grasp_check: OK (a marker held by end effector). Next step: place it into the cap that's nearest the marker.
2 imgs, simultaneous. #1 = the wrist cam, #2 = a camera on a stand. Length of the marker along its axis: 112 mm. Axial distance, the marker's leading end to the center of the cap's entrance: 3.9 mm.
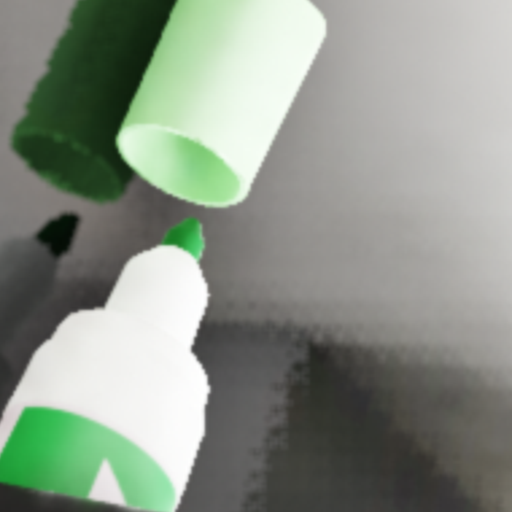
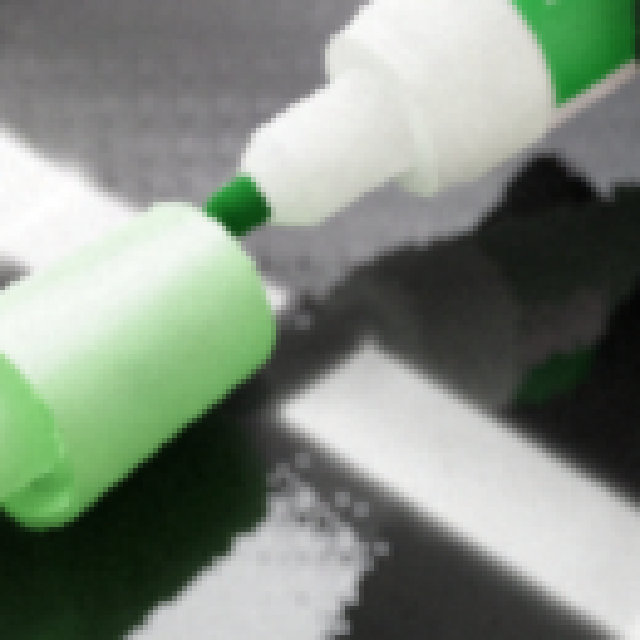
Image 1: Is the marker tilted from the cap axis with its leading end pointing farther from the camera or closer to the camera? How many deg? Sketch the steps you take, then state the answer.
If it were straight, the marker would be seen about 67° from end-on
It's seen about 51° from end-on
Its tail end leans 67 - 51 = 16° closer to the camera, so its leading end points farther from the camera
=> Farther, 16°
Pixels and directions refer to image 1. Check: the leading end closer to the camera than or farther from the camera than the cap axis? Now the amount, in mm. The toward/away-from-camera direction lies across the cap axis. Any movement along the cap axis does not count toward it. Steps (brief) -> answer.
Image 1: leading end at (193, 222), cap at (180, 166)
Image 2: leading end at (196, 234), cap at (205, 286)
Let g be the gap along the axis, d the offset away from image 1's camera, and s the offset to the right in image 1
s ≈ 3.8 mm
In image 1 it looks 4.9 mm out along the axis: 0.9 g + 0.44 d - 0.01 s = 4.9
In image 2 it looks 1.8 mm out along the axis: 0.85 g - 0.52 d + 0.03 s = 1.8
Solving: g = 3.9 mm, d = 3.2 mm
=> Farther, 3.2 mm
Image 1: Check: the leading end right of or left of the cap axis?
Right
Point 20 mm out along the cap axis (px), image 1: (103, 329)
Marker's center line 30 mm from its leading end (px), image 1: (87, 463)
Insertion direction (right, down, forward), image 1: [0.40, -0.76, 0.52]
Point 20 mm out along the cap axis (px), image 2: (375, 174)
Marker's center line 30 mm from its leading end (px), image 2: (485, 51)
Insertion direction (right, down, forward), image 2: [-0.76, 0.50, -0.41]
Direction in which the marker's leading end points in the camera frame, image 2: [-0.83, 0.53, -0.15]
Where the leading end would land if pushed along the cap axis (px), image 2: (162, 256)
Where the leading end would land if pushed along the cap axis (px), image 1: (206, 192)
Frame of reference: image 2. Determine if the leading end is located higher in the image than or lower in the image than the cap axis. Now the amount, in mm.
Higher, 4.0 mm
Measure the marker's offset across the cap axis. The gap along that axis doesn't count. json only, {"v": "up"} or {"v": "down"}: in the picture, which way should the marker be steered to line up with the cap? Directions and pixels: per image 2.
{"v": "down"}
